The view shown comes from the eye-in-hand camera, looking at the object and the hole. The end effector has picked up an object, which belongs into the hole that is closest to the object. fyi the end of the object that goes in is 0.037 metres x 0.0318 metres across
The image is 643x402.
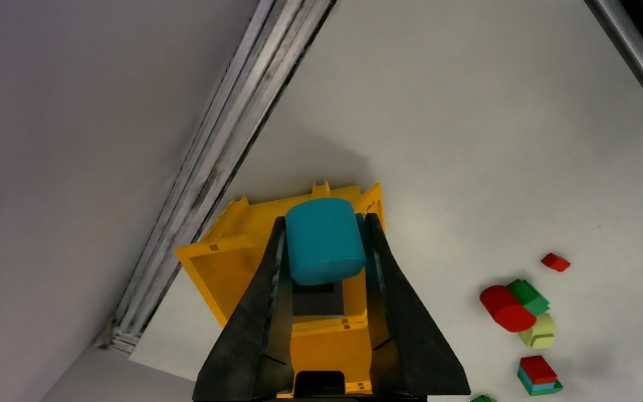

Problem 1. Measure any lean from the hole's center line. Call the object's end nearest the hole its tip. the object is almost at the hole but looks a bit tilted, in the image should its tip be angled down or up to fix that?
its tip should be angled down.
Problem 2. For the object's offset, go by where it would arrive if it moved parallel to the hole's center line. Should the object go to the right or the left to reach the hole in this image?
The left
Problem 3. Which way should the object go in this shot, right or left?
It should go left.
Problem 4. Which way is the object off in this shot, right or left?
It's off to the right.
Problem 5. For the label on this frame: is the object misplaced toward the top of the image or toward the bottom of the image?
Bottom
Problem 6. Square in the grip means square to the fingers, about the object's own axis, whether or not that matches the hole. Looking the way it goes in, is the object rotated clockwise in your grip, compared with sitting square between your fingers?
No
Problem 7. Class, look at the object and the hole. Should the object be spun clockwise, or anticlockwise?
clockwise
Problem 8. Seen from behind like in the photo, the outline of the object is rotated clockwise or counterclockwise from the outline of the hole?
counterclockwise
